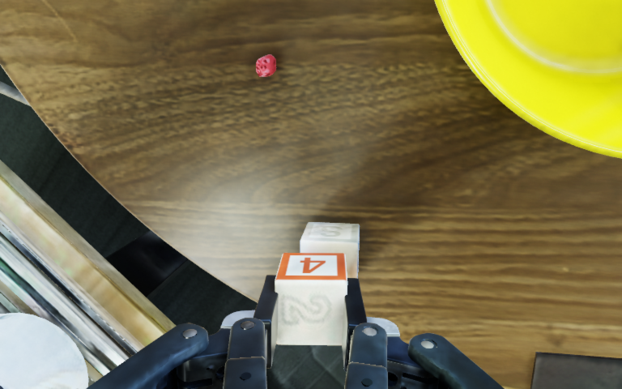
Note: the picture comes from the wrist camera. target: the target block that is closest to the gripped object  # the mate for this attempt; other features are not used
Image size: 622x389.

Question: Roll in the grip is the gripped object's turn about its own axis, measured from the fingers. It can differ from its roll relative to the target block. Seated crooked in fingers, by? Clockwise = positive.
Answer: -2°

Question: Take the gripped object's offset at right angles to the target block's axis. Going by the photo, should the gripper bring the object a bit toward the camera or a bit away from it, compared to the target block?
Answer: A bit toward the camera, 5 mm.

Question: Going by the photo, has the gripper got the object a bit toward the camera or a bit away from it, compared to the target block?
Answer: A bit away from the camera, 5 mm.

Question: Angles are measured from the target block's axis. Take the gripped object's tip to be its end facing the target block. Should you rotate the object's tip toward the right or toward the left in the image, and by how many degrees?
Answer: Toward the right, 5°

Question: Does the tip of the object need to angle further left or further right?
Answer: Further right
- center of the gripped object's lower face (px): [313, 281]
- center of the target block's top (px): [328, 269]
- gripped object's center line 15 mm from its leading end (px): [312, 296]
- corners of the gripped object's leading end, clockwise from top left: [282, 251], [345, 252], [343, 311], [283, 309]
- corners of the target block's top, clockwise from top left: [299, 239], [358, 242], [357, 298], [299, 294]
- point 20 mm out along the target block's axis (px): [324, 286]
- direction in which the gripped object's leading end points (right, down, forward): [0.04, -0.24, 0.97]
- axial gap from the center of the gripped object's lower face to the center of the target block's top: 6 mm
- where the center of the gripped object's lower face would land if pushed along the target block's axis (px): [315, 276]
